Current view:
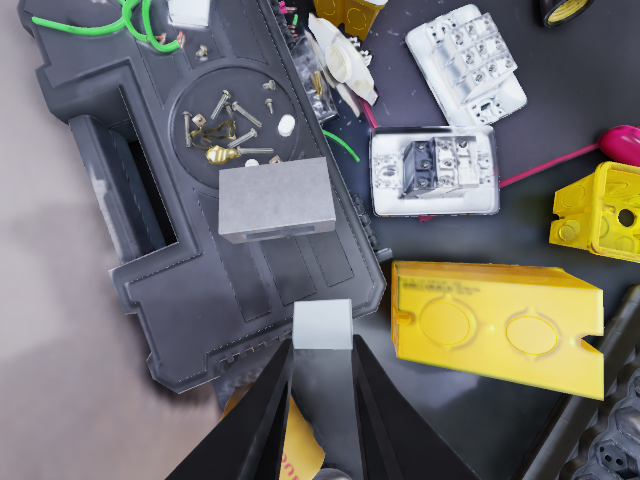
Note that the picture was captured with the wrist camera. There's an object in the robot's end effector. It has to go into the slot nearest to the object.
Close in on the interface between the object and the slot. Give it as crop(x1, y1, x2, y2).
crop(160, 130, 400, 370)
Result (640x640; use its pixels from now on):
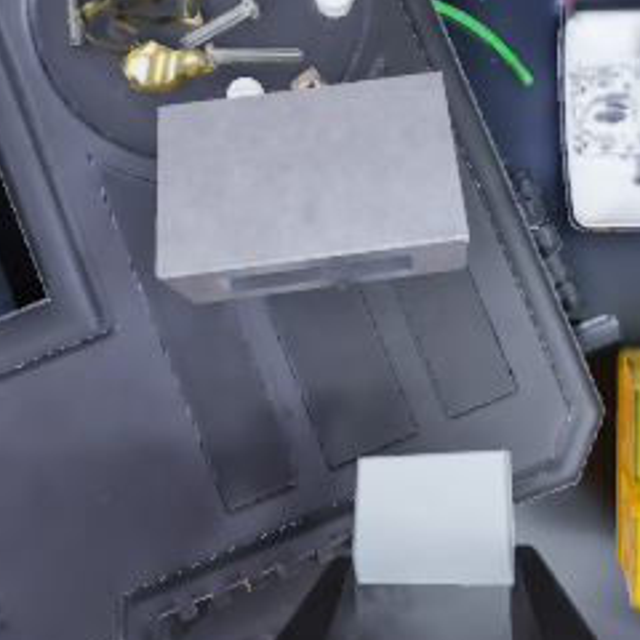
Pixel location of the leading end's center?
(431, 455)
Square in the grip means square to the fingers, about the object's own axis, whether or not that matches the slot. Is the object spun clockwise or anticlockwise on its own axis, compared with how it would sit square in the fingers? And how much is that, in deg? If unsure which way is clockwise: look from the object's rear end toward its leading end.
16.8° anticlockwise
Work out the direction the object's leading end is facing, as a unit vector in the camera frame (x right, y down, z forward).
[0.01, -0.90, 0.44]
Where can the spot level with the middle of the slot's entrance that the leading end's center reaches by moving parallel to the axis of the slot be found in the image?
(410, 292)
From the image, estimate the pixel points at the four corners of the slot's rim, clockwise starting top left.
(215, 280), (411, 254), (413, 268), (230, 292)
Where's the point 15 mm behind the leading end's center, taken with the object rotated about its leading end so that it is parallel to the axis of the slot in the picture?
(443, 546)
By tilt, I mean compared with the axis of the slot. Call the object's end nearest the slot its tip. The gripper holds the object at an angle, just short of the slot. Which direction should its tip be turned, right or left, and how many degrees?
Left, 8.3 degrees
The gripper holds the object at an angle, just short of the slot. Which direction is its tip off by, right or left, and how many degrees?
Right, 8.3 degrees
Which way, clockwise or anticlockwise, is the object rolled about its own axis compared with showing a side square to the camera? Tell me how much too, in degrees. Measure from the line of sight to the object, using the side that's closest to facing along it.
17.4° anticlockwise
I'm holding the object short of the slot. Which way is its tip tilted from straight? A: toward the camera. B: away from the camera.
B
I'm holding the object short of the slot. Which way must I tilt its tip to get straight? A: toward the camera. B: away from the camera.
A
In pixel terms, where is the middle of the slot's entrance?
(318, 274)
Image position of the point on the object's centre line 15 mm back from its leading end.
(431, 547)
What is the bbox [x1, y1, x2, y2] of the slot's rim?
[215, 254, 413, 292]
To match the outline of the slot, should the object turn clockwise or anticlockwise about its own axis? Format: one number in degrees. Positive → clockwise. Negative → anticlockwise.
15.8
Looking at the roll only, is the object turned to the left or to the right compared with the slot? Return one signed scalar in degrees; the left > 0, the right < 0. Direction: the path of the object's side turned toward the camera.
15.8
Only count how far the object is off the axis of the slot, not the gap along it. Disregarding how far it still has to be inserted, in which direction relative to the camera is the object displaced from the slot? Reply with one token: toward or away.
away
